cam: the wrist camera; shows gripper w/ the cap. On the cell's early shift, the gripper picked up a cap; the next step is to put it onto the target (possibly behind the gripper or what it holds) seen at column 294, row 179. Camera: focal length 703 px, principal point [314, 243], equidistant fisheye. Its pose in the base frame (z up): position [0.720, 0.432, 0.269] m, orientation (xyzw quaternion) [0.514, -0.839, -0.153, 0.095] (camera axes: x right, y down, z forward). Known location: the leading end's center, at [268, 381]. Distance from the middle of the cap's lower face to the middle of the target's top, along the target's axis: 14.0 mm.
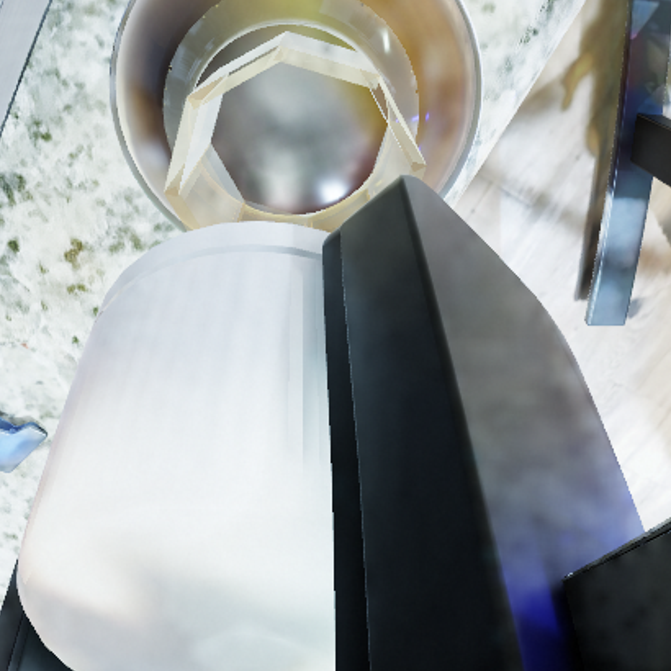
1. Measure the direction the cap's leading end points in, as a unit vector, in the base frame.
[0.13, -0.09, -0.99]
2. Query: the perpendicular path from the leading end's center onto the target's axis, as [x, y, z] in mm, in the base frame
[11.2, -7.9, 0.0]
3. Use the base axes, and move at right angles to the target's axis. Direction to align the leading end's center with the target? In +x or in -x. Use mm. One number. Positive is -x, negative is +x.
-11.2
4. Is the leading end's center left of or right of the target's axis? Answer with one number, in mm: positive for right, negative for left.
-0.5
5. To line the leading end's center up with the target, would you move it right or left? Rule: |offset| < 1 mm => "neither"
neither
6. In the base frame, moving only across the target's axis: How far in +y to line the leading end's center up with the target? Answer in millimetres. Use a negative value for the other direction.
-7.9
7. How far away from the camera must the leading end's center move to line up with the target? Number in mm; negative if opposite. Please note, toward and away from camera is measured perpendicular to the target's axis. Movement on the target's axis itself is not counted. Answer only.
-13.7
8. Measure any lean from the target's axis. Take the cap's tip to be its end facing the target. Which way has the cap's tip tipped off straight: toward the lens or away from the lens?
Toward the lens, by 9°.
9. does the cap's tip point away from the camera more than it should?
no
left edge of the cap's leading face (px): [91, 359]
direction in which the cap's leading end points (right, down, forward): [0.02, -0.49, 0.87]
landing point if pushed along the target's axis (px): [276, 308]
